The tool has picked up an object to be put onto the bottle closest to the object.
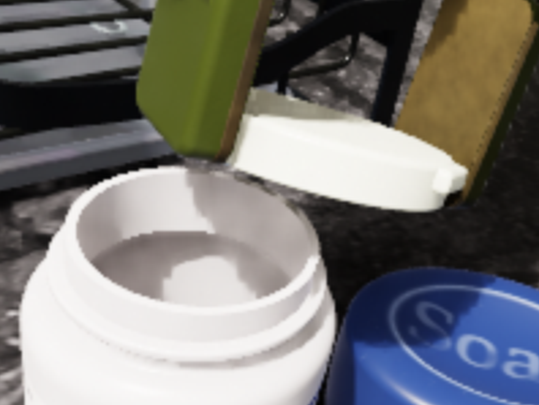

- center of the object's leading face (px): [314, 166]

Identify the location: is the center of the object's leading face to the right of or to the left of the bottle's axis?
right

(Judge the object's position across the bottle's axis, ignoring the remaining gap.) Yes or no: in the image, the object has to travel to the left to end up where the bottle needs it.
Yes

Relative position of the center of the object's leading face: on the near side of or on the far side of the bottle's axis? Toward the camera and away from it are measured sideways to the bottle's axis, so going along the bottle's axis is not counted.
far side

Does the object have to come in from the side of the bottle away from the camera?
Yes
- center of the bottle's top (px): [200, 232]
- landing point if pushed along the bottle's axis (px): [302, 221]

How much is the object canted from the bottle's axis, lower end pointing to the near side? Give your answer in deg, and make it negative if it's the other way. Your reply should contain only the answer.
+21

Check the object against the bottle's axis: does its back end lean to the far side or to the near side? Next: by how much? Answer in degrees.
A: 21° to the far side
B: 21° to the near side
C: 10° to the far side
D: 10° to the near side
A

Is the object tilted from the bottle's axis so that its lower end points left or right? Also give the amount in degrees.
5° left

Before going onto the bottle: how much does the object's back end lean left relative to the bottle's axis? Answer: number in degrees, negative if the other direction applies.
-5
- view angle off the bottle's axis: 53°
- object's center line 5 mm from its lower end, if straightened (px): [320, 139]
